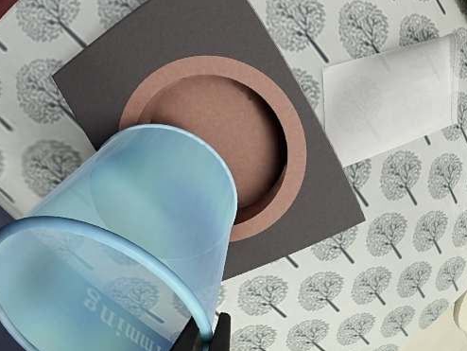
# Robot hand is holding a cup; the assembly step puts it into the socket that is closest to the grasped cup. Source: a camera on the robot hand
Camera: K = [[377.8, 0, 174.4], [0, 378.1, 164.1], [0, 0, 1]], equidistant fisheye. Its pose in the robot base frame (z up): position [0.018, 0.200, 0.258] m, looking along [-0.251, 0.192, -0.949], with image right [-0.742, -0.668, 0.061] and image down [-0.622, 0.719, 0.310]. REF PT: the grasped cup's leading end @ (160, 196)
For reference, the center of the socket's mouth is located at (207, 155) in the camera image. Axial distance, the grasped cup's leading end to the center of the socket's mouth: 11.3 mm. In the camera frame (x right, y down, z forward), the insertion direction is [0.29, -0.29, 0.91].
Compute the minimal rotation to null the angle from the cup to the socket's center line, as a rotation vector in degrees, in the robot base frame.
[3, 7, -2]

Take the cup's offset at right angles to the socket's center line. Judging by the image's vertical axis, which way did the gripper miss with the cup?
Down

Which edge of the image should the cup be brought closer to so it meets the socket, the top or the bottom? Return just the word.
top

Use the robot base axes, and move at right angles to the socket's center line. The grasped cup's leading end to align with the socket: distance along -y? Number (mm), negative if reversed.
+31.3

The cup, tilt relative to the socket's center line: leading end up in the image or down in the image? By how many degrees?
Up, 7°

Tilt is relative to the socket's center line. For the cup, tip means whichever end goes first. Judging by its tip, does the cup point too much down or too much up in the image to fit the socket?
up

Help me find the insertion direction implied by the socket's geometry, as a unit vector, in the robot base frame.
[-0.27, -0.23, -0.94]

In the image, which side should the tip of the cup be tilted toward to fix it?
Right

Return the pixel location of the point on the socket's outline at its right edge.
(287, 162)

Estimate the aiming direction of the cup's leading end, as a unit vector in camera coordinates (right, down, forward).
[0.24, -0.40, 0.88]

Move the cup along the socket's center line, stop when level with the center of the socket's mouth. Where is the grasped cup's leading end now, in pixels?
(166, 189)

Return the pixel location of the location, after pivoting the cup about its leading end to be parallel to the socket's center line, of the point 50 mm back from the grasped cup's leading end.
(123, 238)
